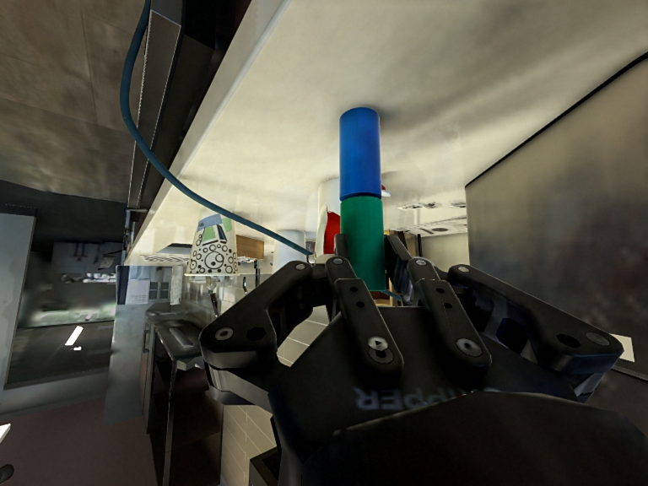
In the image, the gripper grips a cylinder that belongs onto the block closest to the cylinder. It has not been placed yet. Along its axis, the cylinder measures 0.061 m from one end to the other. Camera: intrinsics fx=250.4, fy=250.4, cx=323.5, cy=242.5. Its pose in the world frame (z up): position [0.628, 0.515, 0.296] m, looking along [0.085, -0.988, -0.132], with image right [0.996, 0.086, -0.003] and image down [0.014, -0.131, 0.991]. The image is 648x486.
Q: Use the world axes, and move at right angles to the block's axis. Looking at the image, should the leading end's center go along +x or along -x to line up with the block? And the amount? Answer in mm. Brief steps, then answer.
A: Move right ≈ -0.5 mm, along [0.97, 0.23, 0.00]
Move farther from the camera ≈ -0.5 mm, along [0.23, -0.97, 0.00]
x: -0.5 × 0.97 + -0.5 × 0.23 = -0.6 mm
=> -x, 0.6 mm
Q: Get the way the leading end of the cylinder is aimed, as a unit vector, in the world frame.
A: [0.01, -0.05, -1.00]
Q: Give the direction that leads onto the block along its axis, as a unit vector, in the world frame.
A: [0.00, 0.00, -1.00]
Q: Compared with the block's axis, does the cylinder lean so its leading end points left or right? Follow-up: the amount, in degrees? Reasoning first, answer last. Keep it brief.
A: Leading end at [361, 203]
50 mm back along its center line: [362, 274]
If it were straight, that would be at [362, 274]
The difference has a component of 0.5 px right
At about 1.49 px/mm, that's 0.5 / 1.49 = 0.3 mm
Its tail end leans asin(0.3 / 50) = 0° that way
=> 0°
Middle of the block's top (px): [360, 199]
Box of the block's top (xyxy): [339, 192, 381, 205]
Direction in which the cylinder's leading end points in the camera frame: [0.00, -0.98, 0.18]
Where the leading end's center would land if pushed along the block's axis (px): [361, 199]
